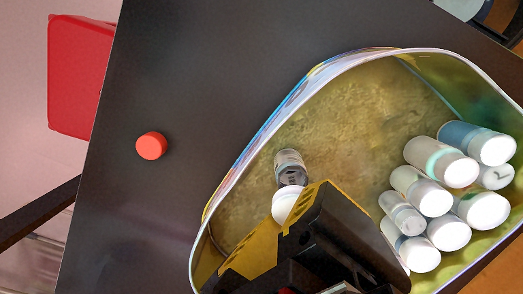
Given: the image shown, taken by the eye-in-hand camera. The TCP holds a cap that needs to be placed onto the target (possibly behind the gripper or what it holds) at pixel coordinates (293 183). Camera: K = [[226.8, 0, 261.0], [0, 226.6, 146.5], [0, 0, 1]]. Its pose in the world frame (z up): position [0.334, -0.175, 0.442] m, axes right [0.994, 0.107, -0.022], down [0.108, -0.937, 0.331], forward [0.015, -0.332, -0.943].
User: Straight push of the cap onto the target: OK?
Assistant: No. Swing the cap's tail end 7° to the right and 8° nearer to the camera, pivoting on its leading end. Move the cap 2.2 mm to the right. Then push it straight on.
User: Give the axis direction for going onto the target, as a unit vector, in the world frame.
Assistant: [0.00, 0.00, -1.00]
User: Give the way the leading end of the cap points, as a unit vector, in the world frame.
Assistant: [0.07, 0.16, -0.98]
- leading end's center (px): [294, 202]
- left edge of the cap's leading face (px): [272, 204]
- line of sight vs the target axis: 29°
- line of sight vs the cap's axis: 42°
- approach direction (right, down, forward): [0.02, -0.33, 0.94]
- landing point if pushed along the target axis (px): [290, 183]
